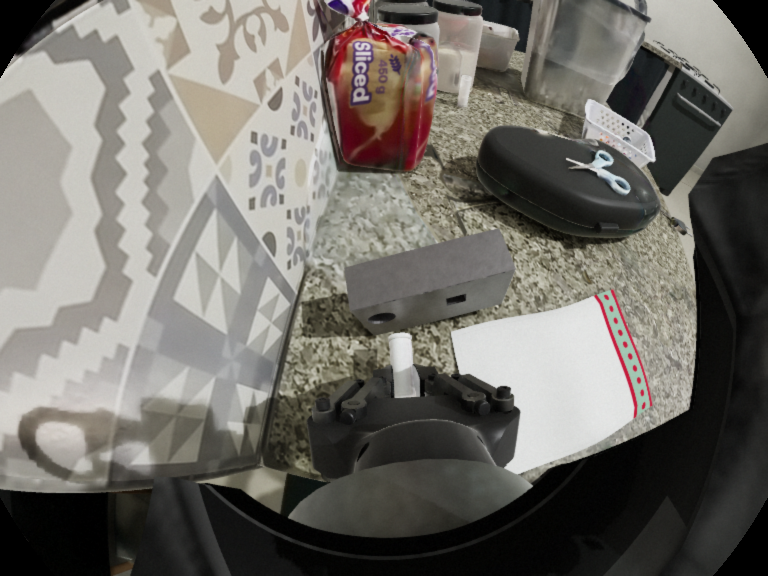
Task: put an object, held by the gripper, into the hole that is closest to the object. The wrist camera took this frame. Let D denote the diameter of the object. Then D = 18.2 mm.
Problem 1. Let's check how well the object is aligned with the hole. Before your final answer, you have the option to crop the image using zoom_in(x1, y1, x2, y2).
zoom_in(330, 270, 470, 410)
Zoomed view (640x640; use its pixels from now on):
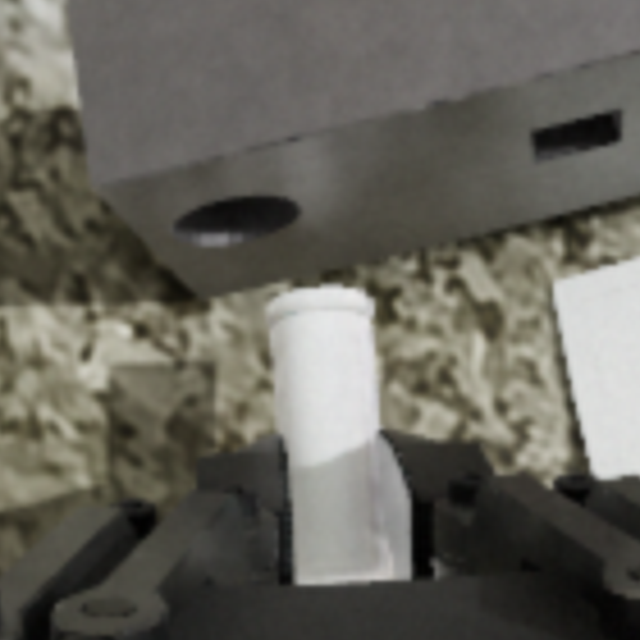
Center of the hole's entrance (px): x=235, y=221
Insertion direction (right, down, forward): [-0.17, -0.89, 0.43]
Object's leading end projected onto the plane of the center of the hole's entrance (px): x=301, y=215
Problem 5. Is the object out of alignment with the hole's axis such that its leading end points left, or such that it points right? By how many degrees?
Right, 7°
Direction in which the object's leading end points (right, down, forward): [-0.06, -0.89, 0.45]
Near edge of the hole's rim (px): x=230, y=198
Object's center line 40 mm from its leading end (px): x=336, y=530
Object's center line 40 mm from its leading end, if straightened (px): x=363, y=527
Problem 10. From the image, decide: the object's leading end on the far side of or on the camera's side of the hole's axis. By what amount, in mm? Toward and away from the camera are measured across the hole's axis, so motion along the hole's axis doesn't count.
Can't tell exactly from this view: probably between 2.0 mm to the camera's side and 8.0 mm to the far side. I'd look again from closer, or from another side.
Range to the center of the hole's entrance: 24.2 cm
